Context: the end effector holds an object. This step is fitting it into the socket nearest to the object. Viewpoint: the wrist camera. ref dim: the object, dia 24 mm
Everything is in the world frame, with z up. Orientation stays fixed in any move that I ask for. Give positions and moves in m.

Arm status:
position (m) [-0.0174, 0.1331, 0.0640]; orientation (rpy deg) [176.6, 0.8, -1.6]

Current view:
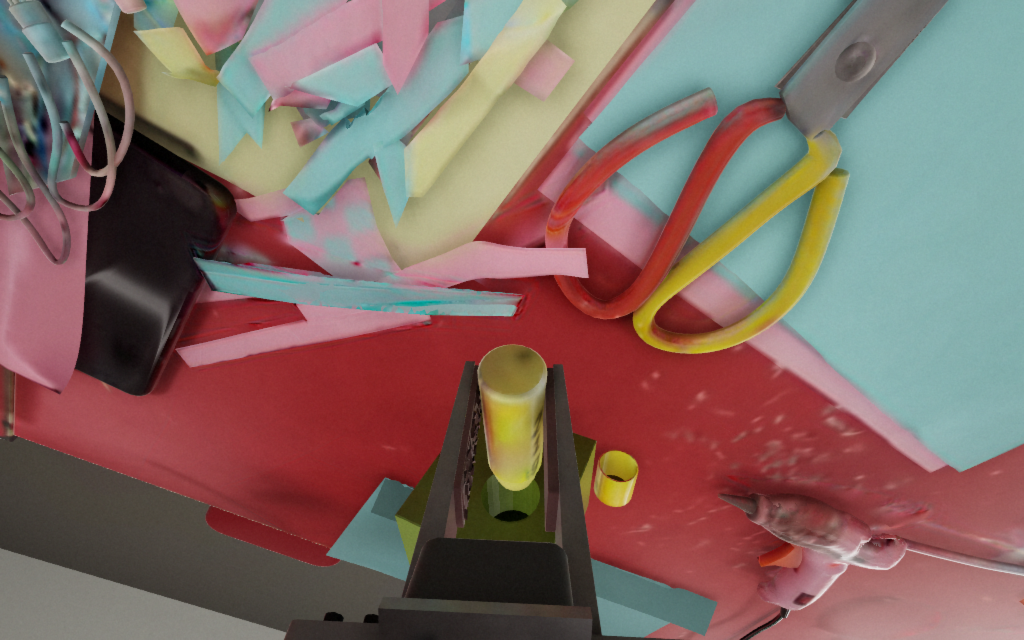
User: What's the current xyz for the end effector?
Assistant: [-0.0174, 0.1331, 0.0640]
